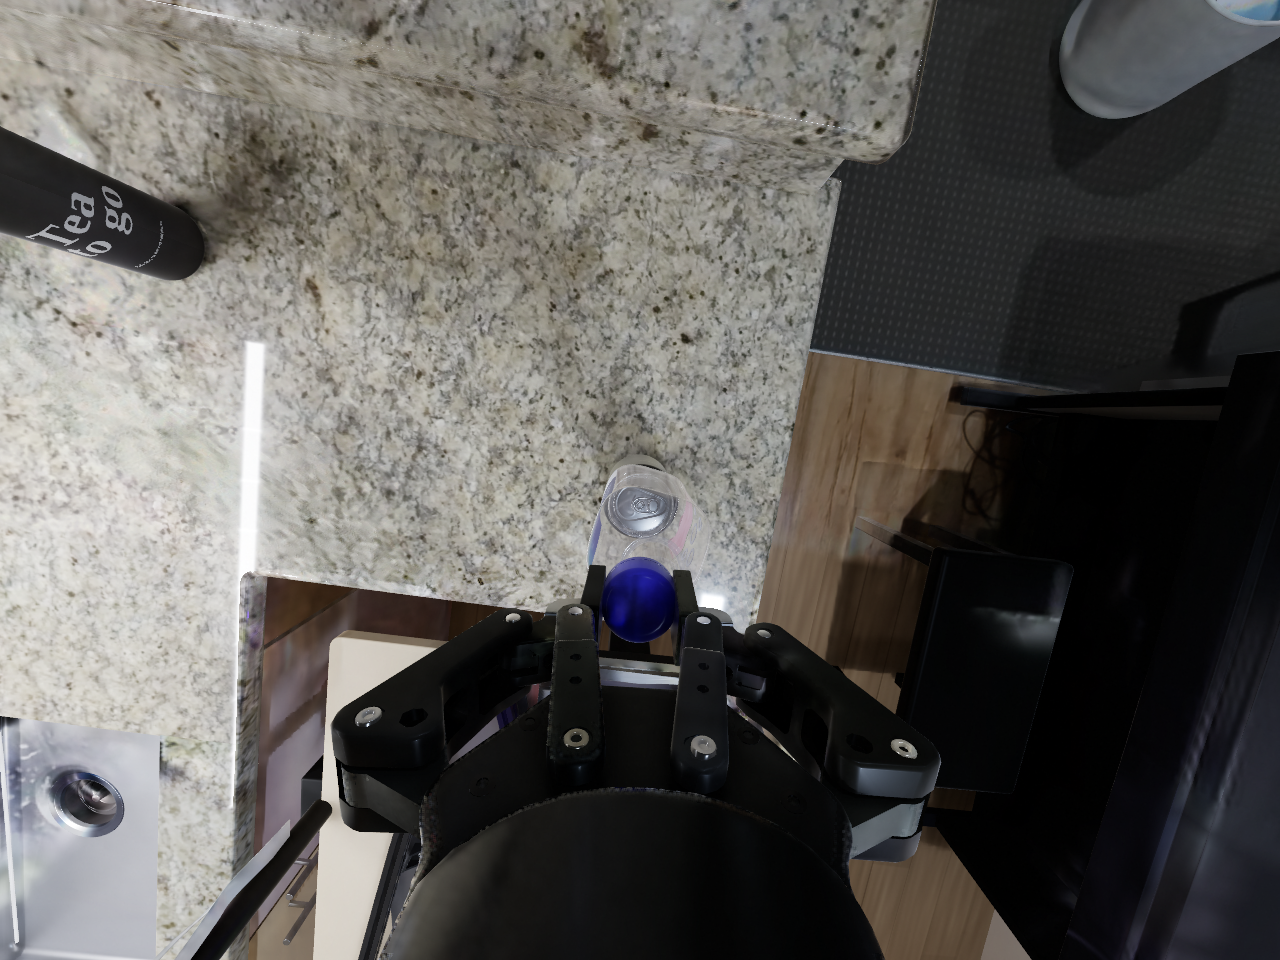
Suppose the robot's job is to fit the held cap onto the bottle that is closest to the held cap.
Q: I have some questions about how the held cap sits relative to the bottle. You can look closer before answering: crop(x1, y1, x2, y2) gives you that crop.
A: crop(570, 490, 740, 660)
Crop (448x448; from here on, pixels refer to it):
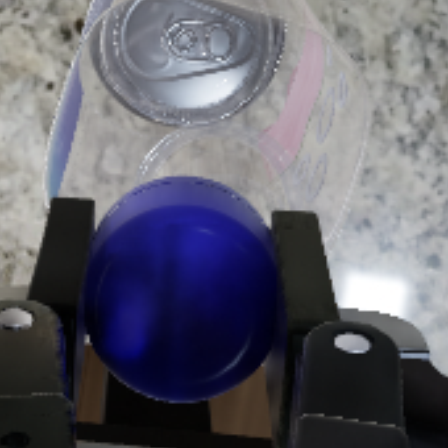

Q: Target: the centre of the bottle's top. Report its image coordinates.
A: (223, 245)

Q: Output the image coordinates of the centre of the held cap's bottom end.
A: (182, 268)

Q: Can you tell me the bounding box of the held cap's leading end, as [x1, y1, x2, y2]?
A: [87, 174, 277, 361]

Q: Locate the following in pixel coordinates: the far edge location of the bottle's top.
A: (230, 316)

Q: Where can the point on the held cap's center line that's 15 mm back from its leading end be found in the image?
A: (182, 300)

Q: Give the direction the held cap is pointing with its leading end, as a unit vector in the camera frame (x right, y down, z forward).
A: [0.00, -0.08, 1.00]

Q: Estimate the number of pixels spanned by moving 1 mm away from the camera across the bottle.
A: 5.7

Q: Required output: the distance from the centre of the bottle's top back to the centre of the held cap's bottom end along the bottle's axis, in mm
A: 10.0

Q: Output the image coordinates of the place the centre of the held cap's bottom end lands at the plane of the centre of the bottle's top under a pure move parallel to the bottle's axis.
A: (181, 245)

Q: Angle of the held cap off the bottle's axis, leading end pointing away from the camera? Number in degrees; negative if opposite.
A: 4

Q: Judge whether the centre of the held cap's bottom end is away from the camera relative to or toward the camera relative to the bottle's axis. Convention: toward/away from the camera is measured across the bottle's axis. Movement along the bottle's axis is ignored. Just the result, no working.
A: toward

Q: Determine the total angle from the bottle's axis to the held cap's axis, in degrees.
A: 4
